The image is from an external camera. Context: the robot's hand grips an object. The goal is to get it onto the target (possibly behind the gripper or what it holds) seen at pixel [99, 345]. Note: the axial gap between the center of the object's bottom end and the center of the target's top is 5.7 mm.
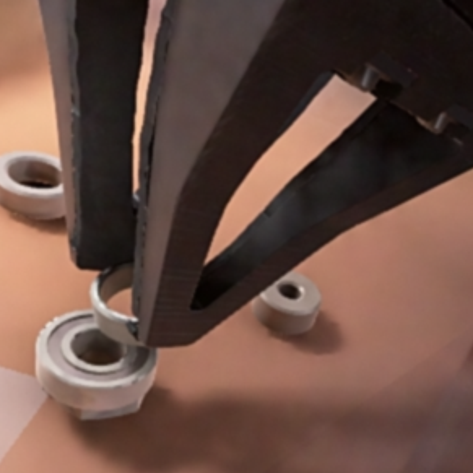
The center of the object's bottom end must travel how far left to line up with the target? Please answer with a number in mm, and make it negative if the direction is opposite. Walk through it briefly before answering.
Leading end at x=143, y=314, target at x=99, y=345
Gap along the axis ≈ 5.7 mm
Pushed straight on, it lands at x=140, y=334
Its miss has a component of 38.4 px right
Scale that way ≈ 5.51 px/mm
Offset = 38.4 / 5.51 = 7.0 mm
=> 7.0

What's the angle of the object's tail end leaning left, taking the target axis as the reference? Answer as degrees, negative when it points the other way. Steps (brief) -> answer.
Leading end at x=143, y=314
10 mm back along its center line: x=140, y=278
If it were straight, that would be at x=148, y=275
The difference has a component of 8.3 px left
At about 5.77 px/mm, that's 8.3 / 5.77 = 1.4 mm
Its tail end leans asin(1.4 / 10) = 8° that way, so its leading end points right
=> 8

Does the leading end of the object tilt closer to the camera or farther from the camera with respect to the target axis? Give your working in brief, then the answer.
If it were straight, the object would be seen about 47° from end-on
It's seen about 43° from end-on
Its tail end leans 47 - 43 = 4° closer to the camera, so its leading end points farther from the camera
=> farther

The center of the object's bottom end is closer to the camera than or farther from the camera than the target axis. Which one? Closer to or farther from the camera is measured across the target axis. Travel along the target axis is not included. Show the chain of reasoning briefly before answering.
Leading end at x=143, y=314, target at x=99, y=345
Gap along the axis ≈ 5.7 mm
Pushed straight on, it lands at x=140, y=334
Its miss has a component of 15.9 px farther from the camera
Scale that way ≈ 3.53 px/mm
Offset = 15.9 / 3.53 = 4.5 mm
=> farther

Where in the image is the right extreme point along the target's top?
x=159, y=351

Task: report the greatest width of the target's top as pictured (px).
123 px

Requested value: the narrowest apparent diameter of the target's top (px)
79 px

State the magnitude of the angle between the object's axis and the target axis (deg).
9 degrees
